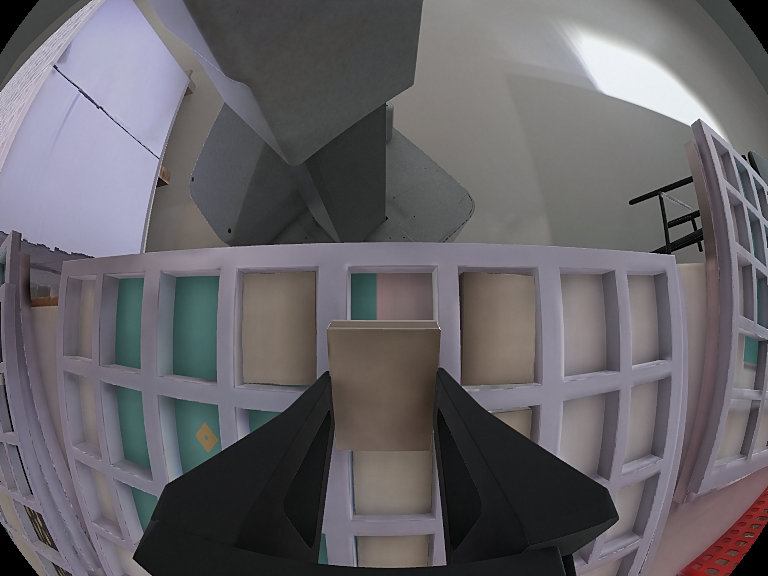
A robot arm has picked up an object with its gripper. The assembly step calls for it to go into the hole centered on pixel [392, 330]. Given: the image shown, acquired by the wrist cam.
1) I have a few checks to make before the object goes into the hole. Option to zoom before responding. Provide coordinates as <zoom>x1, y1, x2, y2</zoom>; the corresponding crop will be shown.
<zoom>190, 160, 580, 550</zoom>
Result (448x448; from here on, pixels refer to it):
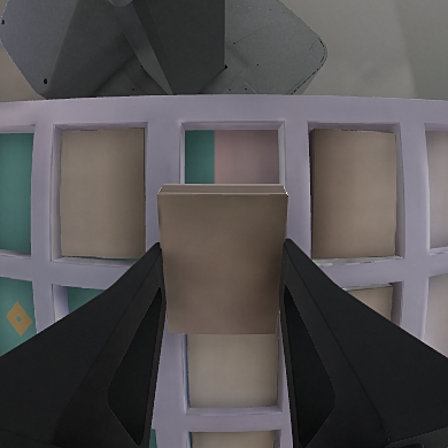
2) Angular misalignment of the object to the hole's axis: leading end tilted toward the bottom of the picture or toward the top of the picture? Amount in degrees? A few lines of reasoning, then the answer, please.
Leading end at (222, 257)
10 mm back along its center line: (222, 273)
If it were straight, that would be at (222, 262)
The difference has a component of 11.4 px toward the bottom of the picture
At about 3.15 px/mm, that's 11.4 / 3.15 = 3.6 mm
Its rear end leans asin(3.6 / 10) = 21° that way, so its leading end points toward the top of the picture
Answer: 21° up
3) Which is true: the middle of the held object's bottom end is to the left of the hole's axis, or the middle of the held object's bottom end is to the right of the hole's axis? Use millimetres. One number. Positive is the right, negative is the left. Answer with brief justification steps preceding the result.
Leading end at (222, 257), hole at (233, 195)
Gap along the axis ≈ 15.1 mm
Pushed straight in, it lands at (222, 251)
Its miss has a component of 10.3 px to the left
Scale that way ≈ 2.67 px/mm
Offset = 10.3 / 2.67 = 3.9 mm
Answer: -3.9
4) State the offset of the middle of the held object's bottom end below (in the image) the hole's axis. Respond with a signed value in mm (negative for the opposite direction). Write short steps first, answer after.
Leading end at (222, 257), hole at (233, 195)
Gap along the axis ≈ 15.1 mm
Pushed straight in, it lands at (222, 251)
Its miss has a component of 56.1 px toward the bottom of the picture
Scale that way ≈ 2.65 px/mm
Offset = 56.1 / 2.65 = 21.2 mm
Answer: 21.2
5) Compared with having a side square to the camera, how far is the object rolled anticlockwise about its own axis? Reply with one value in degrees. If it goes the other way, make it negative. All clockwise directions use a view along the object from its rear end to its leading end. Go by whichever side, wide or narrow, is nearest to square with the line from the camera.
1
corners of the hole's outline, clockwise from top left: (180, 122), (283, 121), (286, 268), (180, 269)
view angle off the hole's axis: 2°
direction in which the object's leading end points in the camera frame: [0.01, -0.21, 0.98]
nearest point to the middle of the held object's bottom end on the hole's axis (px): (234, 194)
